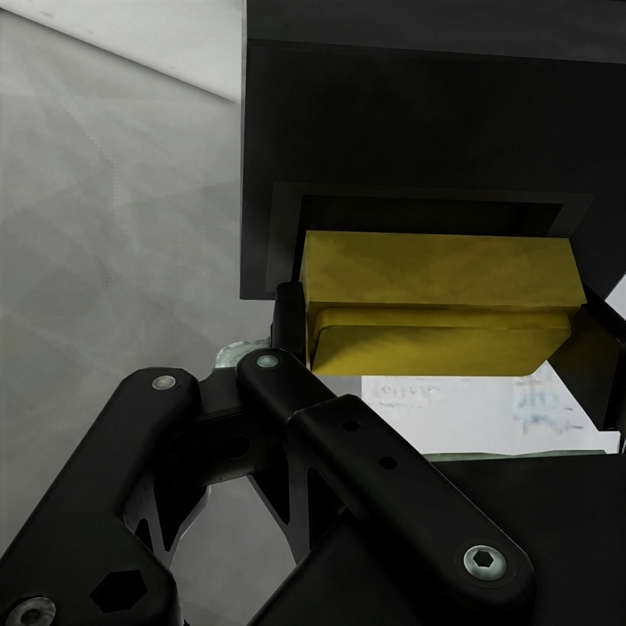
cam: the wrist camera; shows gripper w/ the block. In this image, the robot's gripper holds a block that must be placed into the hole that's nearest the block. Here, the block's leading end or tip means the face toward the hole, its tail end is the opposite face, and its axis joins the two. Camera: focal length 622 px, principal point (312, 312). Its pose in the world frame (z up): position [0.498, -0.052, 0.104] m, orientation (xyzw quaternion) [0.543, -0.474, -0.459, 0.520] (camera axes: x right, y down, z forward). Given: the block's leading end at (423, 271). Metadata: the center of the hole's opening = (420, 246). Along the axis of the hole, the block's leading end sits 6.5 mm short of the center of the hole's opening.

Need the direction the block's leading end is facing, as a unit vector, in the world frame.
[-0.46, -0.02, -0.89]

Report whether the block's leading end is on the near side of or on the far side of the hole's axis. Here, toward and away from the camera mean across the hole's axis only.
far side

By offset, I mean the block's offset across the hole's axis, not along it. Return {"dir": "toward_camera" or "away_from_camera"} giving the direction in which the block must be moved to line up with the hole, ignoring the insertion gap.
{"dir": "toward_camera"}

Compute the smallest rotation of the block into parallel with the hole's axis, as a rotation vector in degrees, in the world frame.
[1, 7, -1]

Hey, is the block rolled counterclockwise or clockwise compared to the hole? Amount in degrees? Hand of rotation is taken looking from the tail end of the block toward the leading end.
counterclockwise, 1°

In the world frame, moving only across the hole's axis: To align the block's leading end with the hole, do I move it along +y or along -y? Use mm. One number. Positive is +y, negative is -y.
0.4

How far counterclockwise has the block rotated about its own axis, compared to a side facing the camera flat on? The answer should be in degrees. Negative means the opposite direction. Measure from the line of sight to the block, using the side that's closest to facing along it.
-19

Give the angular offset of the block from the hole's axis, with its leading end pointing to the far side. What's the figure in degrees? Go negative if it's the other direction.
-6

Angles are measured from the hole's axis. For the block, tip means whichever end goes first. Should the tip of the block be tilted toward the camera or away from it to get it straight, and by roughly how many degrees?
Away from the camera, 6°

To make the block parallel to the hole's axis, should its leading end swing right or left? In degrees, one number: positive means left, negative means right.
4

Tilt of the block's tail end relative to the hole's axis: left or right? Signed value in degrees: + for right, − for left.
-4
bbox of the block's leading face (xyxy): [296, 230, 568, 304]
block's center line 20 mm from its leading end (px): (433, 340)
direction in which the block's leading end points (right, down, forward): [-0.04, -0.87, 0.49]
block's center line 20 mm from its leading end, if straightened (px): (438, 334)
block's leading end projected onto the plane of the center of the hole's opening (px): (419, 252)
